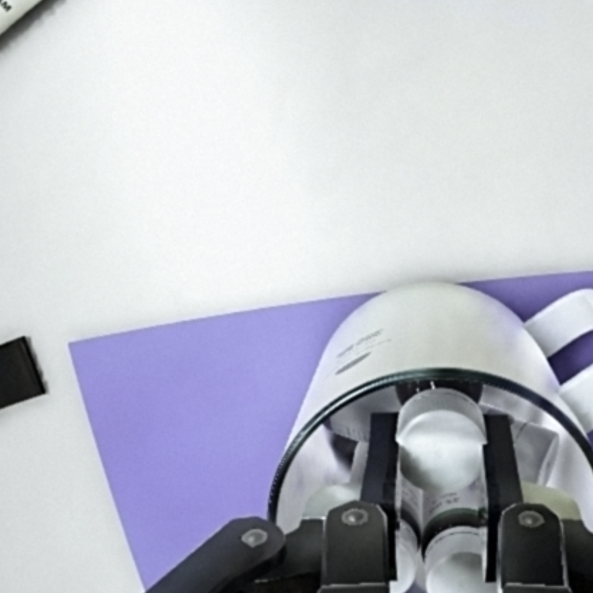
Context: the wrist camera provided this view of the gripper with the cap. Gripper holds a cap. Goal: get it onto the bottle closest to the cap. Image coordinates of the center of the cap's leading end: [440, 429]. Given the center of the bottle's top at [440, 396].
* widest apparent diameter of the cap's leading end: 90 px
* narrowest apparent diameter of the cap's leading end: 82 px
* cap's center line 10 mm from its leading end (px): [441, 447]
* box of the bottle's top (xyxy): [408, 365, 472, 425]
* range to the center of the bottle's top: 18.6 cm
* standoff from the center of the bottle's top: 11 mm
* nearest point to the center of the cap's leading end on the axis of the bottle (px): [441, 411]
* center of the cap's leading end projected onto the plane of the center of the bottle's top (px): [439, 413]
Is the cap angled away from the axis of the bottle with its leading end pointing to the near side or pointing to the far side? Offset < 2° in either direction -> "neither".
neither
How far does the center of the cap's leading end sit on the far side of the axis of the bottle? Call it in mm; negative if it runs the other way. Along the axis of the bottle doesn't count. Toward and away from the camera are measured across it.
5
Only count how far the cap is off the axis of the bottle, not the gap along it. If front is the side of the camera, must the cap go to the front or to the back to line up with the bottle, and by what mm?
To the front, 5 mm.
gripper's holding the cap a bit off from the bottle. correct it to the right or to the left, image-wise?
to the right
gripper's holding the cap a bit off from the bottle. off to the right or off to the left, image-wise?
to the left
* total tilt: 1°
